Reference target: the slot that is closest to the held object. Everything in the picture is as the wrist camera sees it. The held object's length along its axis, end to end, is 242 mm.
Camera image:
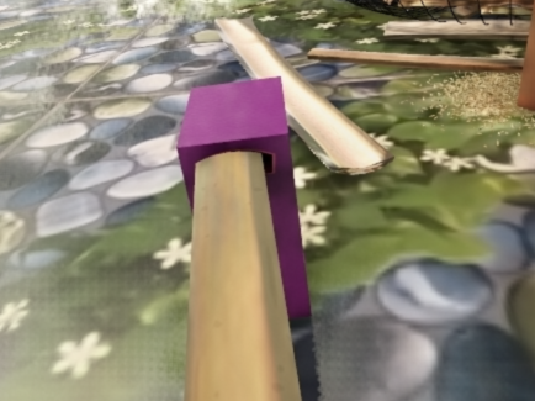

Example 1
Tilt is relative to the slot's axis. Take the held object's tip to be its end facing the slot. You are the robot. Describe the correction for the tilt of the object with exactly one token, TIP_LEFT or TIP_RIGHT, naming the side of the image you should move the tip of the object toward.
TIP_RIGHT
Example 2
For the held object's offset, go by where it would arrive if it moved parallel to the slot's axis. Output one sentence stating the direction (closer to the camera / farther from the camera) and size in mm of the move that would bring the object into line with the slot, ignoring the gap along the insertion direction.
Move it 2.0 mm farther from the camera.
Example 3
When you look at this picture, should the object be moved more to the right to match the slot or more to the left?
right
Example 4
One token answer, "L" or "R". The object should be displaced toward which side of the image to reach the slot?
R
